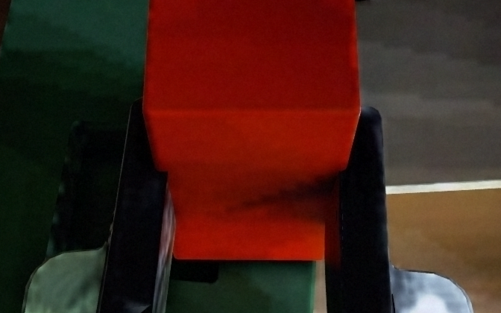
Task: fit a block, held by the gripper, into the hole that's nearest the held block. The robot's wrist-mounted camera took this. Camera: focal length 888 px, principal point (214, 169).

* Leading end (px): (249, 193)
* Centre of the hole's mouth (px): (141, 197)
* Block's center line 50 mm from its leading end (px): (251, 58)
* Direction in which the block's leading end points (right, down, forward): [0.03, 0.42, 0.91]
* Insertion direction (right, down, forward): [0.04, 0.44, 0.90]
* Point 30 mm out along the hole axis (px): (122, 125)
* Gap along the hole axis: 3.0 mm
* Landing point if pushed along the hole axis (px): (249, 199)
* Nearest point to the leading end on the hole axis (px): (139, 190)
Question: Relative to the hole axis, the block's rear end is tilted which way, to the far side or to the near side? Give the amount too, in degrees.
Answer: Near side, 1 deg
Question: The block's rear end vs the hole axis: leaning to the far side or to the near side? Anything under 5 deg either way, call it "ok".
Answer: ok
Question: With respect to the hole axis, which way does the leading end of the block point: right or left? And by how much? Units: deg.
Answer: 0 deg
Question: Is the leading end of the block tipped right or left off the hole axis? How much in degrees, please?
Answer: 0 deg
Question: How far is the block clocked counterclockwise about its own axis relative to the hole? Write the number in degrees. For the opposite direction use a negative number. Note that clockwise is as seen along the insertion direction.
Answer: +5
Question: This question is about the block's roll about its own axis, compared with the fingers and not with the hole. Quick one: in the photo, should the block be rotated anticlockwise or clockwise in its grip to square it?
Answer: It should be rotated clockwise in its grip.
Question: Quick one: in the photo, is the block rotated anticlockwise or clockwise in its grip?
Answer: It's rotated anticlockwise in its grip.
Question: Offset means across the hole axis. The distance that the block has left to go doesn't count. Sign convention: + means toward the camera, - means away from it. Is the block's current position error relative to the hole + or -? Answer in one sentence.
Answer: The error is +.
